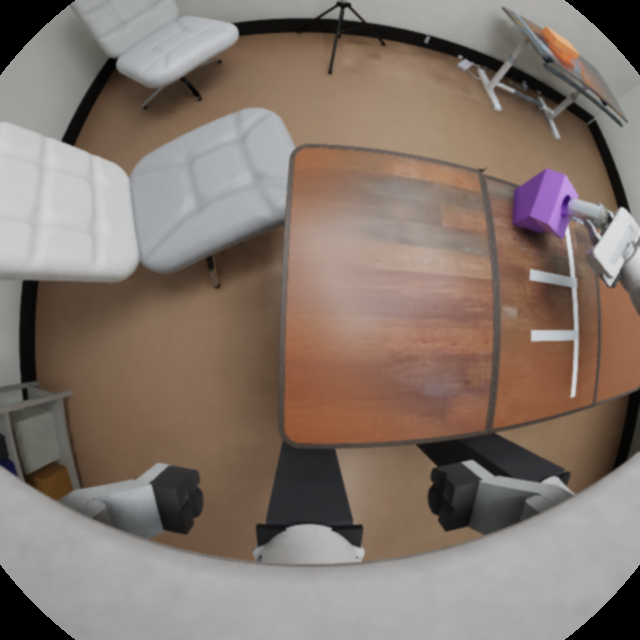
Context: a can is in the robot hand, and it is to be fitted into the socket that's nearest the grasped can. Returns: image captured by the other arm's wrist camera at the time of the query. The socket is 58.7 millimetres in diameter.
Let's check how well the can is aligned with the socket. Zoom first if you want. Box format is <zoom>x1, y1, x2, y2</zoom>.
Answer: <zoom>510, 150, 610, 250</zoom>
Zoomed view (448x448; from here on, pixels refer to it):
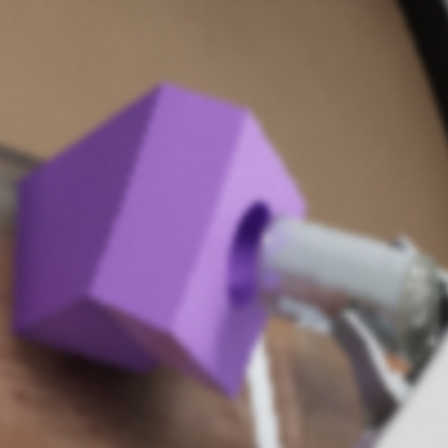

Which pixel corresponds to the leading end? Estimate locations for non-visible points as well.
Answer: (276, 265)

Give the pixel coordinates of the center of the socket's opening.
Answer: (250, 255)

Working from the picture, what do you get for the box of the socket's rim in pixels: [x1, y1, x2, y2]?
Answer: [226, 201, 272, 307]

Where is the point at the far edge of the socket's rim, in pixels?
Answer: (268, 263)

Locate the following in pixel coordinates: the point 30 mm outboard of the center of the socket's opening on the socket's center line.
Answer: (297, 276)

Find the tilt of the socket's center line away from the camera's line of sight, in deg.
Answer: 68°

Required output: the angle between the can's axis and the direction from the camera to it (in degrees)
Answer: 64°

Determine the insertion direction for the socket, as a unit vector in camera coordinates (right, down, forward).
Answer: [-0.33, -0.55, 0.77]

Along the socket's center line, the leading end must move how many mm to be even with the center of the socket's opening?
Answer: Can't tell exactly at this size: roughly 4 to 78 mm. A closer look would help.

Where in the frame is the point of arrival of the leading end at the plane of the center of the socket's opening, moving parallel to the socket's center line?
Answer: (250, 253)

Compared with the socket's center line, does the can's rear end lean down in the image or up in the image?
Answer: Up

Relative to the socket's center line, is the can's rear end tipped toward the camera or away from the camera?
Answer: Toward

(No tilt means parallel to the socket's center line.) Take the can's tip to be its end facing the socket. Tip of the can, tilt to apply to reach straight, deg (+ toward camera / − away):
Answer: 6°

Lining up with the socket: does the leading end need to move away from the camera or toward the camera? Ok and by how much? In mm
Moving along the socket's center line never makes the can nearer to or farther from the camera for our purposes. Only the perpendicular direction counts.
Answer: Unclear from this view: somewhere between 11 mm toward and 16 mm away. I'd look again from closer, or from another side.
